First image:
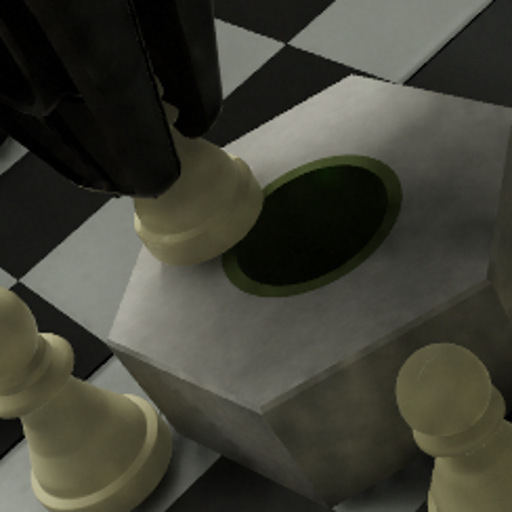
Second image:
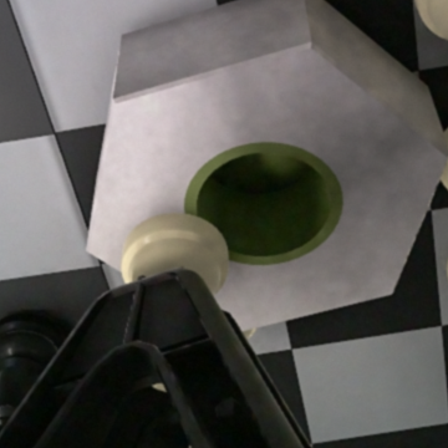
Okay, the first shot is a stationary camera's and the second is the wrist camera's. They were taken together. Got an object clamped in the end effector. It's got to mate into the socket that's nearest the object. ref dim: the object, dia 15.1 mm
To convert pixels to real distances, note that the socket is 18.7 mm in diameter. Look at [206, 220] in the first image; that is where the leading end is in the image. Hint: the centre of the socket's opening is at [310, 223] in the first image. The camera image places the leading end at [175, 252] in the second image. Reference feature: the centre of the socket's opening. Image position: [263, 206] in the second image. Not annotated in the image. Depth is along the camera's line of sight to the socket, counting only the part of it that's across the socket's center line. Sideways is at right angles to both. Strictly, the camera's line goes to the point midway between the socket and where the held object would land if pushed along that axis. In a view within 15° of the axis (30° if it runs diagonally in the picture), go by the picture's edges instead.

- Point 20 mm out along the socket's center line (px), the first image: [228, 84]
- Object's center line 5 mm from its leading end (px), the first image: [186, 189]
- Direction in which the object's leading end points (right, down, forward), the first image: [0.34, 0.62, 0.71]
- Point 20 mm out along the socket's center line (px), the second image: [271, 310]
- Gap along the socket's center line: 0.0 mm
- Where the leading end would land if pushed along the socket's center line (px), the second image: [175, 252]
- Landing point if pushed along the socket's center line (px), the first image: [206, 220]
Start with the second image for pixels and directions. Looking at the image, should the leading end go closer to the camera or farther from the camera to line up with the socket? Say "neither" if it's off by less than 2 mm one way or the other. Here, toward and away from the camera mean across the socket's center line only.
Closer
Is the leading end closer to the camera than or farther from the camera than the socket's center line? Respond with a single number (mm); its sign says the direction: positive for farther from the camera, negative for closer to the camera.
8.2
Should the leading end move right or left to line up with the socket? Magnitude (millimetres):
Right, 12.6 mm
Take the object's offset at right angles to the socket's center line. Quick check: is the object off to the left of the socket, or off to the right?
It's off to the left.
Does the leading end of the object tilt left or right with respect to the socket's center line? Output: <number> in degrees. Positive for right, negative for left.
0
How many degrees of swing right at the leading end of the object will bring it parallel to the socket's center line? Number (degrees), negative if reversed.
0
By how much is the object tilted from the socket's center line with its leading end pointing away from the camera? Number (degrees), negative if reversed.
0
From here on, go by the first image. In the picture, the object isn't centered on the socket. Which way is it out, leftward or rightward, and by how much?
Leftward, 9.9 mm
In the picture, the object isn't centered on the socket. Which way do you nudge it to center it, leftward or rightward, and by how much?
Rightward, 9.9 mm
